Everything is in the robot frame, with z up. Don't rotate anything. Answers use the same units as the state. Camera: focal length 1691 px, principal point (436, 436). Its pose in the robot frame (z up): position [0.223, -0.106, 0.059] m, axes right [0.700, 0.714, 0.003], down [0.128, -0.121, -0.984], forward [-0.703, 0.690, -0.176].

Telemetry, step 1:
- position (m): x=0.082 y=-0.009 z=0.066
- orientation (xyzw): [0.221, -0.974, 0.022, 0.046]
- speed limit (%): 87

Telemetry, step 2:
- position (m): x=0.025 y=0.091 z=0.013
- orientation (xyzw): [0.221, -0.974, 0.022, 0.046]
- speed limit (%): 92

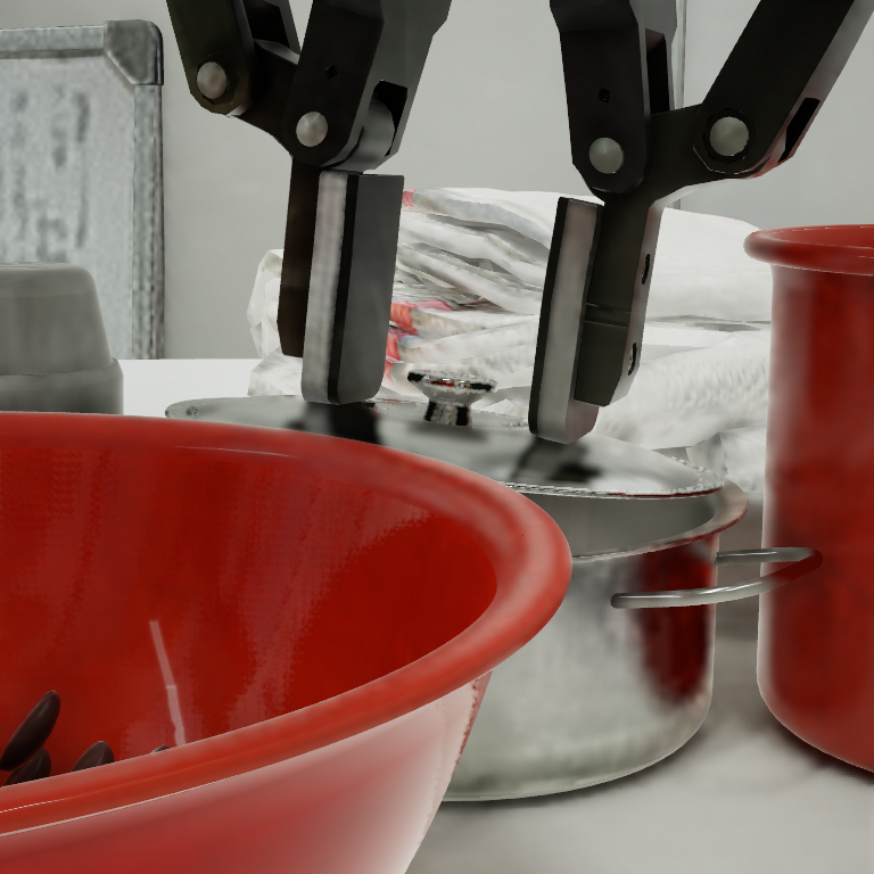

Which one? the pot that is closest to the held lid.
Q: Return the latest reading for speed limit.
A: 92%

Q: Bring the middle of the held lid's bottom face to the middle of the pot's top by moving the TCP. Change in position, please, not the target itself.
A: x=0.002 y=-0.001 z=-0.007

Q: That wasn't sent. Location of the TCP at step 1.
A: x=0.082 y=-0.009 z=0.066
